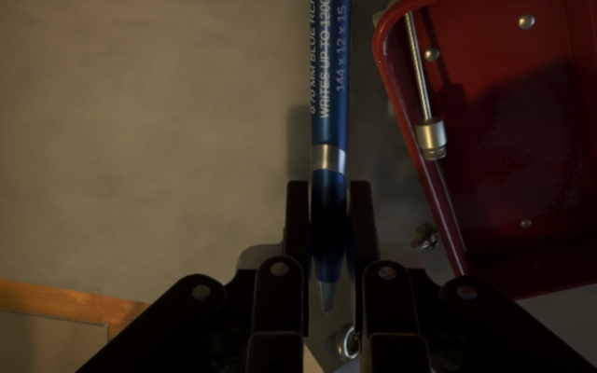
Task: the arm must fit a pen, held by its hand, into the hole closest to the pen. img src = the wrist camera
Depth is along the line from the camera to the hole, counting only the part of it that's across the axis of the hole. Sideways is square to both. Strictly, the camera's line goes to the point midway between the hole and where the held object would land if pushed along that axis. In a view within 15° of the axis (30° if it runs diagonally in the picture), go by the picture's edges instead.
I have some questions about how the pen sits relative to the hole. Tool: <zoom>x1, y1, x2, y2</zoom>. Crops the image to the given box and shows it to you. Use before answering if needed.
<zoom>250, 223, 400, 373</zoom>
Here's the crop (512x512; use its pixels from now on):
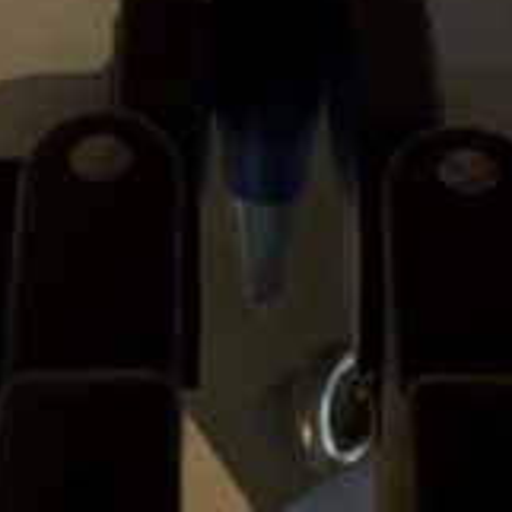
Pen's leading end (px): x=264, y=304
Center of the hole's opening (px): x=299, y=407
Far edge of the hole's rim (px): x=279, y=376
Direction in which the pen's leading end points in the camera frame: [0.01, 0.89, 0.45]
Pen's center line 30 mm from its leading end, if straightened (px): x=126, y=91
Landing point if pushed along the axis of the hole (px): x=296, y=353
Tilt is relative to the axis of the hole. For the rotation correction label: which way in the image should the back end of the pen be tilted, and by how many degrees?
Left, 26°
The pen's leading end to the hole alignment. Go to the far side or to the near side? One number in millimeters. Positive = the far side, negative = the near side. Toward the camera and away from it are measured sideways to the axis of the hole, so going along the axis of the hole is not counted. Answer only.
-6.4
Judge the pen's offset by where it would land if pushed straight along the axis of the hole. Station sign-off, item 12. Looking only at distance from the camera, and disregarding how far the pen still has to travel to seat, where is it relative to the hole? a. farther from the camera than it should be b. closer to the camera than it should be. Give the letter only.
a
